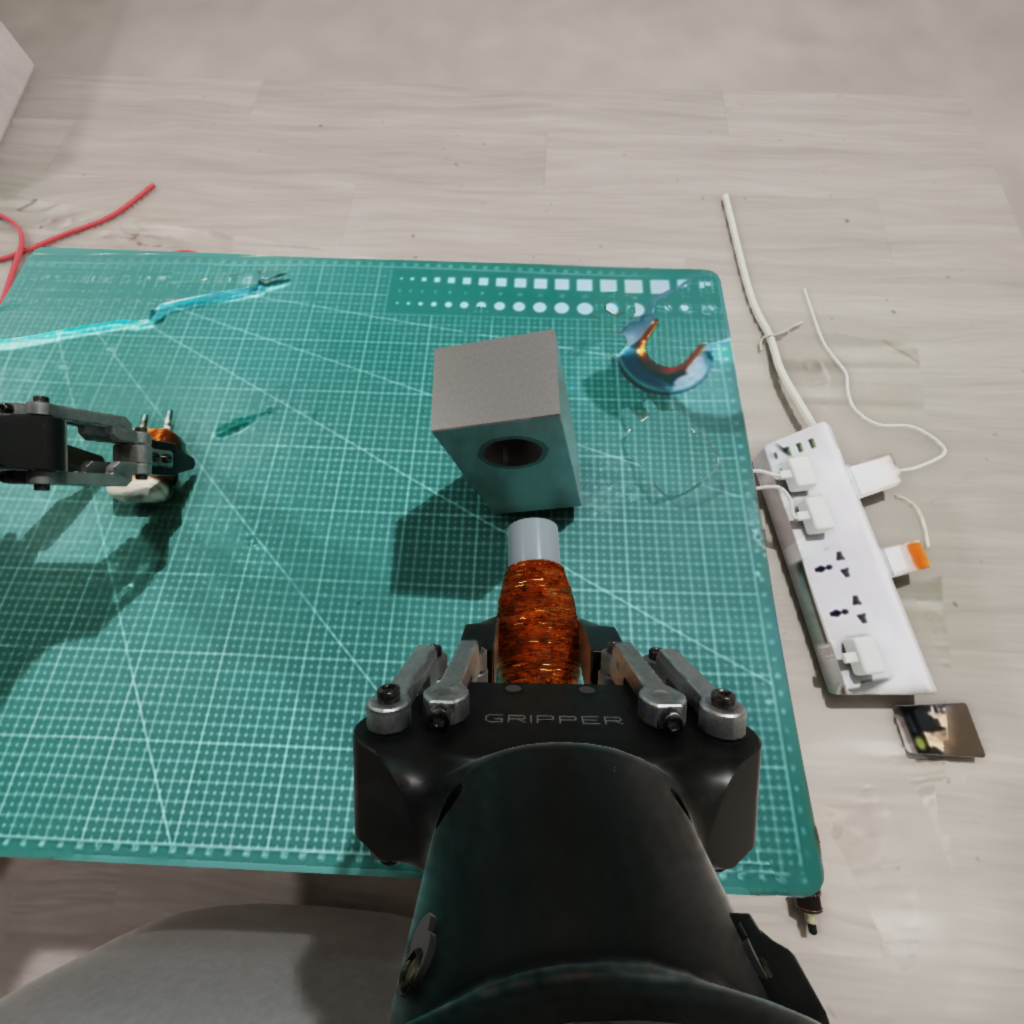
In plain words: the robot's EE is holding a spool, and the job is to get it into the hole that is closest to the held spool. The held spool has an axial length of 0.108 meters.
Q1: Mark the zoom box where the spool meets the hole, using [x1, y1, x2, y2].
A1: [280, 360, 690, 770]
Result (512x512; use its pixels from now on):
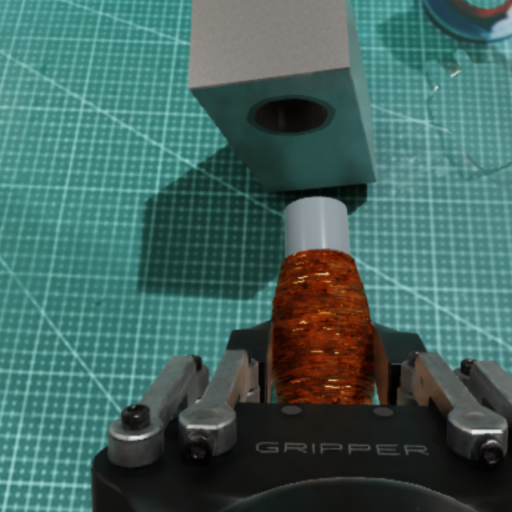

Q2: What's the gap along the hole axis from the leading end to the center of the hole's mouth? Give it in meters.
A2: 0.037 m

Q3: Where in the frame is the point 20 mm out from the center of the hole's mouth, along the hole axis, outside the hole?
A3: [292, 162]

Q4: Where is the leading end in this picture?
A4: [315, 211]

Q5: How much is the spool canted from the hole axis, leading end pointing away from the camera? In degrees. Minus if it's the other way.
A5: 9

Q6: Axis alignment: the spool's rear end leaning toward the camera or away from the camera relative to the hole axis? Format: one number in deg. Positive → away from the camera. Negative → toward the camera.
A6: -9

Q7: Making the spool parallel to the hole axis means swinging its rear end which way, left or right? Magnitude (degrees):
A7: 0 deg

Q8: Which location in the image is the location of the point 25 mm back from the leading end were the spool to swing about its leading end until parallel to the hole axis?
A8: [317, 273]

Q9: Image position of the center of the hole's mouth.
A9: [291, 116]

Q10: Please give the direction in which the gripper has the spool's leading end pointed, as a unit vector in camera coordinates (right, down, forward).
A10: [-0.02, -0.87, 0.48]

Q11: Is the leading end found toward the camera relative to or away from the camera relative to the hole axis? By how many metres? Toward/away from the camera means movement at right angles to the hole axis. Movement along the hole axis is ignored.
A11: 0.010 m away

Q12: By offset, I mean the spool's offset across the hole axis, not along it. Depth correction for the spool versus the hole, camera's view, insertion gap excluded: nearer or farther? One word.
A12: nearer

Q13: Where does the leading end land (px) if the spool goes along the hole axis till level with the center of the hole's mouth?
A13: [312, 126]
